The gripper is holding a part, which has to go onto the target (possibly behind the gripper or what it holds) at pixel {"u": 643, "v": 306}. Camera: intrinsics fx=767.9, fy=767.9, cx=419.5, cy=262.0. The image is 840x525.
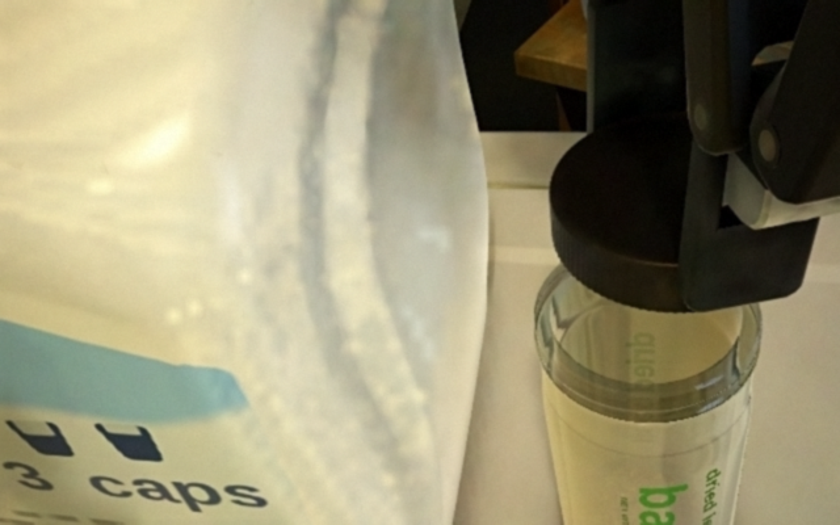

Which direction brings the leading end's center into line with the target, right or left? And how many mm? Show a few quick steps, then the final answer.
Leading end at x=670, y=226, target at x=643, y=306
Gap along the axis ≈ 4.5 mm
Pushed straight on, it lands at x=670, y=241
Its miss has a component of 26.6 px right
Scale that way ≈ 4.88 px/mm
Offset = 26.6 / 4.88 = 5.5 mm
Final answer: Left, 5.5 mm
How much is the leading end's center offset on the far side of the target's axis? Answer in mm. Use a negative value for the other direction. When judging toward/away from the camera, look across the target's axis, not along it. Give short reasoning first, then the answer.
Leading end at x=670, y=226, target at x=643, y=306
Gap along the axis ≈ 4.5 mm
Pushed straight on, it lands at x=670, y=241
Its miss has a component of 65.0 px away from the camera
Scale that way ≈ 3.35 px/mm
Offset = 65.0 / 3.35 = 19.4 mm
Final answer: 19.4
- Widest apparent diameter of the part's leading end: 249 px
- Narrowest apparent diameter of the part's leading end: 159 px
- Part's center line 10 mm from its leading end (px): x=672, y=190
